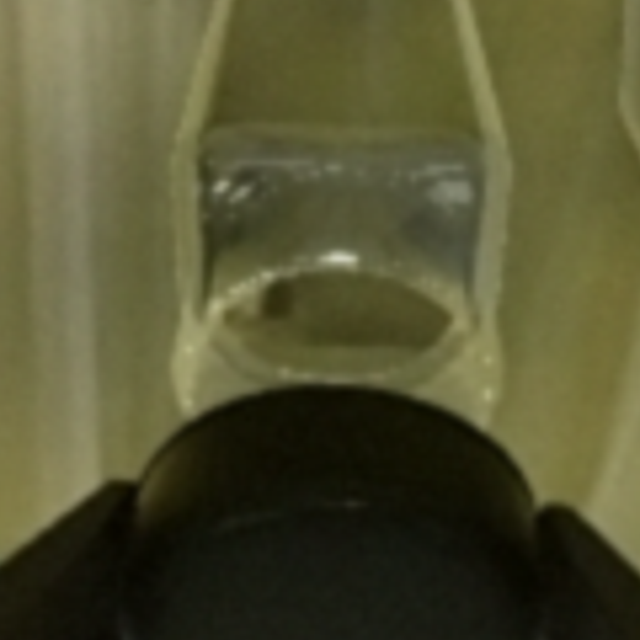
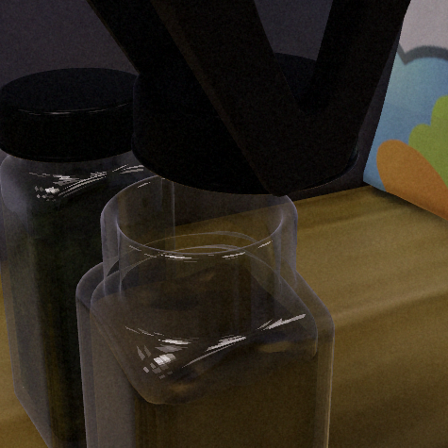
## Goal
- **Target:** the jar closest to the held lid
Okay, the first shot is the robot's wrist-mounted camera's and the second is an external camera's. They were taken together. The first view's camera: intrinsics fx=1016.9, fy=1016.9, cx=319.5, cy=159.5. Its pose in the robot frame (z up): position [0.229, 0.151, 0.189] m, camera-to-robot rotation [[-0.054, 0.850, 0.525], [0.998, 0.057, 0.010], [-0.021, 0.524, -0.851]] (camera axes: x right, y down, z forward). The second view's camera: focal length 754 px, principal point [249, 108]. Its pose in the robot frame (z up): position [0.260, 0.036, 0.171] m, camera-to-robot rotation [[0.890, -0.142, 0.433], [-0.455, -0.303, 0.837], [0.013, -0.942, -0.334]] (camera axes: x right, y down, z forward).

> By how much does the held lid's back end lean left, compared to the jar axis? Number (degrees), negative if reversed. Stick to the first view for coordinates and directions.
1
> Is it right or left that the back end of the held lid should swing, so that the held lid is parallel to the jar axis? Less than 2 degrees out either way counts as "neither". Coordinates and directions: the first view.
neither
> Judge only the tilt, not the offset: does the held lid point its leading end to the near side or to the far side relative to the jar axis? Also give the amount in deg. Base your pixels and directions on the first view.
Near side, 1 degree
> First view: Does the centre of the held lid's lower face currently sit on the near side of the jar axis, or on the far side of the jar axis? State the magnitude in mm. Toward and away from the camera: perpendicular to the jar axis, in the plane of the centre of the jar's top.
Far side, 10 mm
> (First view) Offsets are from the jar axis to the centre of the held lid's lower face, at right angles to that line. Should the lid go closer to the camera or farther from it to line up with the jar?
Closer
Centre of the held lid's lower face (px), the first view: [334, 525]
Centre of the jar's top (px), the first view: [337, 385]
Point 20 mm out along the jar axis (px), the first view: [335, 533]
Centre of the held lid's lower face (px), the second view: [245, 144]
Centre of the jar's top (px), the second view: [199, 208]
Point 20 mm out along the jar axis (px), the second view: [198, 109]
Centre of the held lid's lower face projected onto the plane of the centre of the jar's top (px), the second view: [244, 197]
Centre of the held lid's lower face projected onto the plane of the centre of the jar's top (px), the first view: [335, 446]
